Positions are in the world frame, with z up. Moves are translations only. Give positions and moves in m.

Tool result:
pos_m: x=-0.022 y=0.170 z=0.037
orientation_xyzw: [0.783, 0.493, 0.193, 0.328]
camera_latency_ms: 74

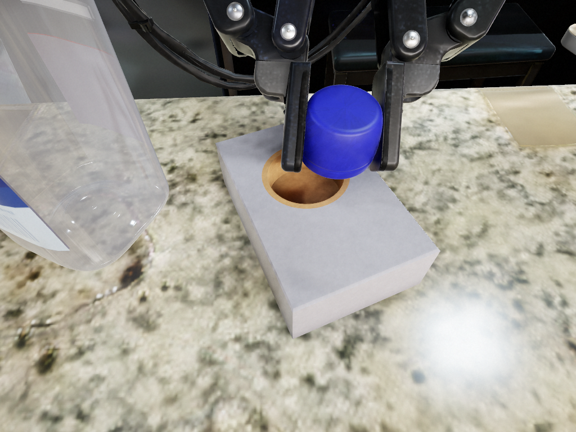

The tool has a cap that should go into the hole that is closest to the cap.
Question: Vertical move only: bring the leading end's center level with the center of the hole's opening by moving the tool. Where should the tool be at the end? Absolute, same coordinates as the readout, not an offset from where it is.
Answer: x=-0.022 y=0.170 z=0.027

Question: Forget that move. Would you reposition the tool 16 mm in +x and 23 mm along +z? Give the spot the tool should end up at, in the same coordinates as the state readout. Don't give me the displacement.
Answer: x=-0.006 y=0.170 z=0.060
